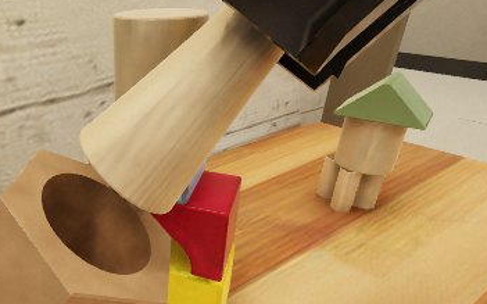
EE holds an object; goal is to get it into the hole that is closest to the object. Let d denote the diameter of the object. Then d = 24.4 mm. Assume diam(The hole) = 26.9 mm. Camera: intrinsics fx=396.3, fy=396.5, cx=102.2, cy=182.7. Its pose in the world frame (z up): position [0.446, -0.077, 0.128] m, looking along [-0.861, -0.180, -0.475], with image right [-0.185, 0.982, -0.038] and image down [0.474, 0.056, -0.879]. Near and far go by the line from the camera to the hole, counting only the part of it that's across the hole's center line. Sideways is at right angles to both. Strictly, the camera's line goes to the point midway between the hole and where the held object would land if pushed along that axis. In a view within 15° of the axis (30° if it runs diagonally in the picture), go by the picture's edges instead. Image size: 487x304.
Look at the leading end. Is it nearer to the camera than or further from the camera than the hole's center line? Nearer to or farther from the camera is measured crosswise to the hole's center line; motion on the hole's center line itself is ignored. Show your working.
Leading end at (125, 170), hole at (99, 219)
Gap along the axis ≈ 10.3 mm
Pushed straight in, it lands at (98, 202)
Its miss has a component of 12.8 px further from the camera
Scale that way ≈ 2.54 px/mm
Offset = 12.8 / 2.54 = 5.0 mm
Answer: Further
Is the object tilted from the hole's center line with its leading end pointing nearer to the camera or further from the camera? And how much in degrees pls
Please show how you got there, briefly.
If it were straight, the object would be seen about 64° from end-on
It's seen about 70° from end-on
Its back end leans 70 - 64 = 6° further from the camera, so its leading end points nearer to the camera
Answer: Nearer, 6°
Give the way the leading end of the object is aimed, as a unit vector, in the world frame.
[0.08, -0.64, -0.77]
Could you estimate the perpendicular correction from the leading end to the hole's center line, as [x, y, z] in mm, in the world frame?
[5.4, 1.1, -0.8]
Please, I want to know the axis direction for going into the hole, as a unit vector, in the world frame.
[0.00, -0.59, -0.81]
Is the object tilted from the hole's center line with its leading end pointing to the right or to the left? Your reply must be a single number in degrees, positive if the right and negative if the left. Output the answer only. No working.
-3
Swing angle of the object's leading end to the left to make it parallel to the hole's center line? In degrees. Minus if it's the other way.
-3
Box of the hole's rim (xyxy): [41, 173, 150, 274]
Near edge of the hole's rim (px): (72, 252)
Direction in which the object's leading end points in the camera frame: [-0.61, 0.68, 0.41]
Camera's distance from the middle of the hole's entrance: 8.3 cm
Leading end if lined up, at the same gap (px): (127, 186)
